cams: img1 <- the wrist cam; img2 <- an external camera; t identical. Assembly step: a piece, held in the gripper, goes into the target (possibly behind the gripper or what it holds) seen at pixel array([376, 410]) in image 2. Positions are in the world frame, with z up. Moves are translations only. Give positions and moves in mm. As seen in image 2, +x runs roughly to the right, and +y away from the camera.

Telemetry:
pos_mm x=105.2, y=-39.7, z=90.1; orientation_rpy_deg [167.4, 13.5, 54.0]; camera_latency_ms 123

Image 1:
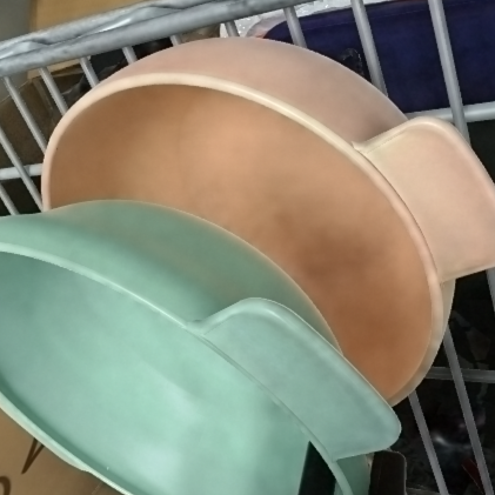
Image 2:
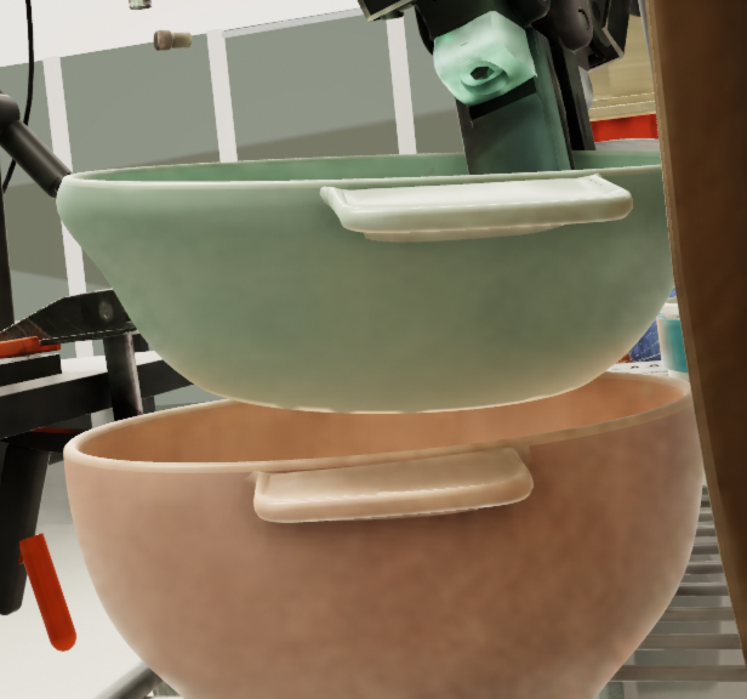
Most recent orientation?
[167.4, 13.5, 54.0]
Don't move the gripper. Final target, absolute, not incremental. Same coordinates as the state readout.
x=105.2, y=-39.7, z=90.1
